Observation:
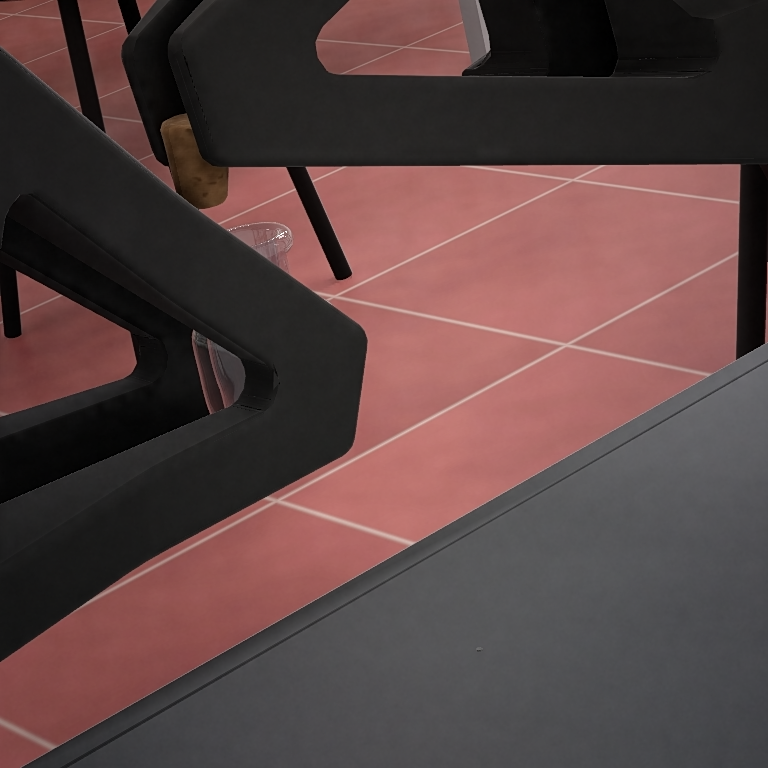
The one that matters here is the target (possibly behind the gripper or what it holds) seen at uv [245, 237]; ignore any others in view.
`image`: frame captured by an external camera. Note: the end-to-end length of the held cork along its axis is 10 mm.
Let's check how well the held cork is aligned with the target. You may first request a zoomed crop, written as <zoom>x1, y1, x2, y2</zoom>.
<zoom>100, 160, 310, 370</zoom>
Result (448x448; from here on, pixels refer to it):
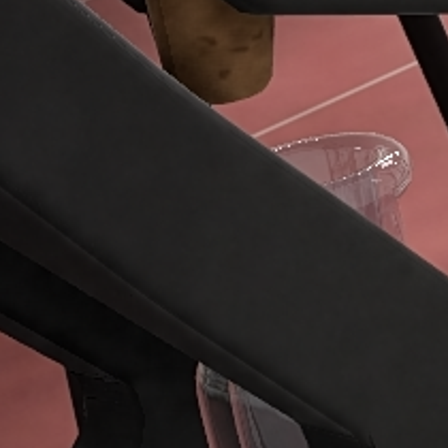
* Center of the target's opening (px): [311, 164]
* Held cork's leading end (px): [219, 96]
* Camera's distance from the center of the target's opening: 28.2 cm
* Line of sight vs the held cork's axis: 74 degrees
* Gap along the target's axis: 0.006 m
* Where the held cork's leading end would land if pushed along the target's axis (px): [246, 203]

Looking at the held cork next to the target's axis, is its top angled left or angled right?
Right

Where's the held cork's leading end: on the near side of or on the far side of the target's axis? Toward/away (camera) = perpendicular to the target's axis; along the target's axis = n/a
Near side
